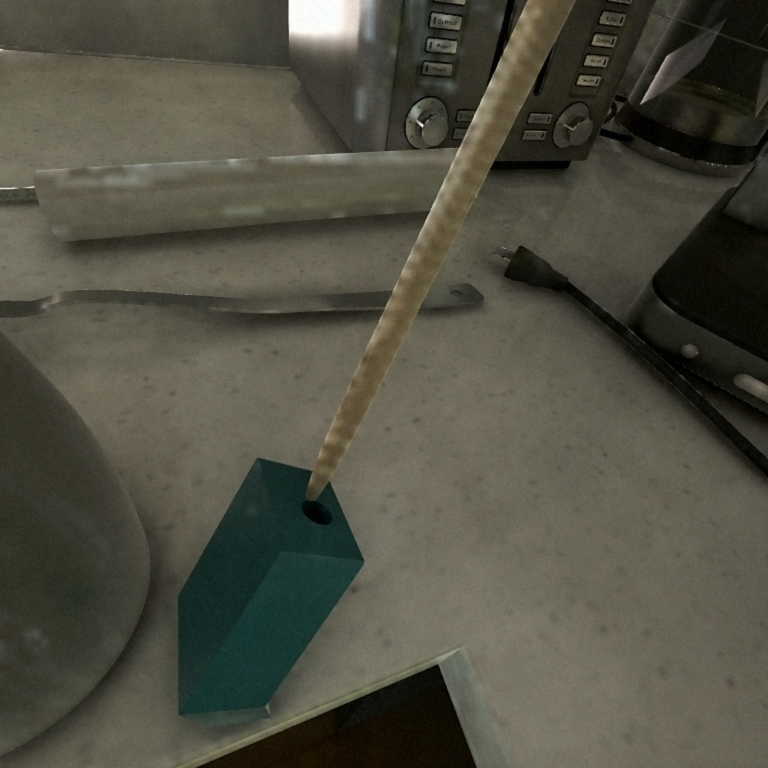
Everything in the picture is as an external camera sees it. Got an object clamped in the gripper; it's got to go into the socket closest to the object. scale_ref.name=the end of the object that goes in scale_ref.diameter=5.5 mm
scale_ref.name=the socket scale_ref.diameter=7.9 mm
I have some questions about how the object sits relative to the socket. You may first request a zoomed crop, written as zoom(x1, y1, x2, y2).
zoom(230, 420, 390, 580)
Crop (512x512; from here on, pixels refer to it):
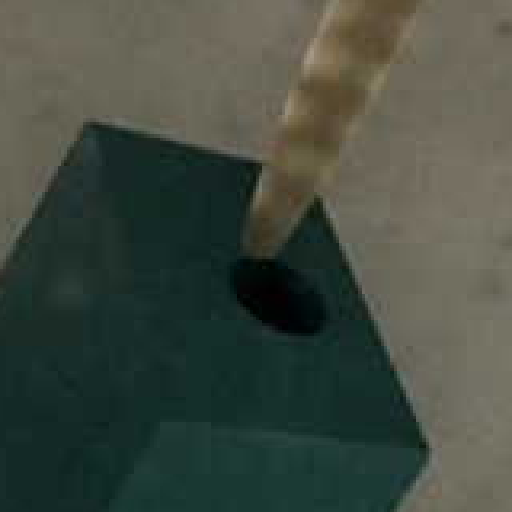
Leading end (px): [256, 250]
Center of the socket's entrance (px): [278, 294]
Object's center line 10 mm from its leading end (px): [307, 144]
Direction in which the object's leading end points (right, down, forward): [-0.42, 0.83, 0.38]
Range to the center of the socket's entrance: 10.4 cm
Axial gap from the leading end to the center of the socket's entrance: 2.1 mm
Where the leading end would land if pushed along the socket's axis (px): [242, 273]

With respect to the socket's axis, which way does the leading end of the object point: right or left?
Right

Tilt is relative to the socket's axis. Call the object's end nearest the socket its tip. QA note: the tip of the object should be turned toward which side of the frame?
Left

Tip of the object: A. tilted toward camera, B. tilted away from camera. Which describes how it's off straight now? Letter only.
B

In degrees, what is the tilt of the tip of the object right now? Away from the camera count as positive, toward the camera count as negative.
+9°

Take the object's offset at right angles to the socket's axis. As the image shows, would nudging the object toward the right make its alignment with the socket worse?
No

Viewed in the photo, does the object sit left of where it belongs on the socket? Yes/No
Yes
